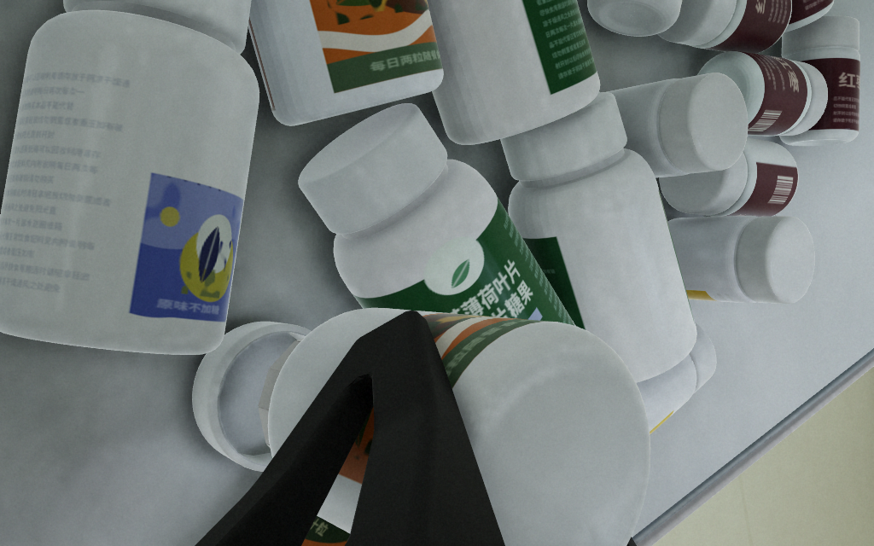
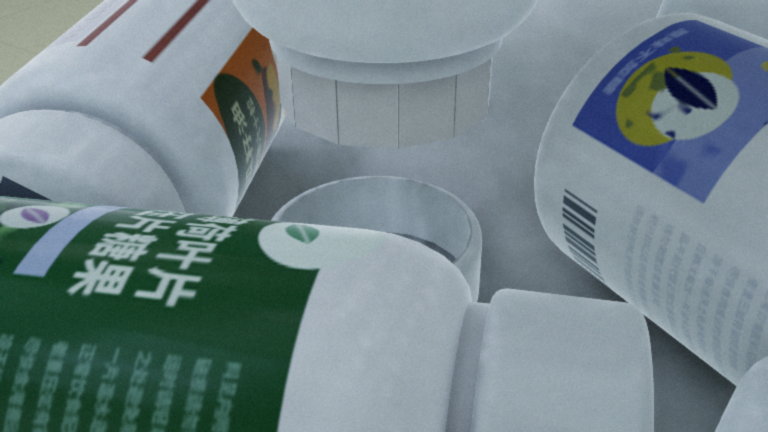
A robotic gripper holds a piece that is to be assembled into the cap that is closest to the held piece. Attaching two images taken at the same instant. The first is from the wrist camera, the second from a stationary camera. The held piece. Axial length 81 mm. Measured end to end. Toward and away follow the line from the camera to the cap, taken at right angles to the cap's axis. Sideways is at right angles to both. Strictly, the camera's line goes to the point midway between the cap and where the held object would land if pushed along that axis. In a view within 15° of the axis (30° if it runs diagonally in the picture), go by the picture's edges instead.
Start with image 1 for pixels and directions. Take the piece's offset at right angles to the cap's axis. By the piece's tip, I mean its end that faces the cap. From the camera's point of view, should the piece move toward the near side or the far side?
Toward the far side.

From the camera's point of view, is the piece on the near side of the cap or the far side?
The near side.

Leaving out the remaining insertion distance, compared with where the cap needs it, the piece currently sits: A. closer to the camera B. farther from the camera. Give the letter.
A

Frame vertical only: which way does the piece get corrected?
Toward the bottom

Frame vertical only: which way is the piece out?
Toward the top
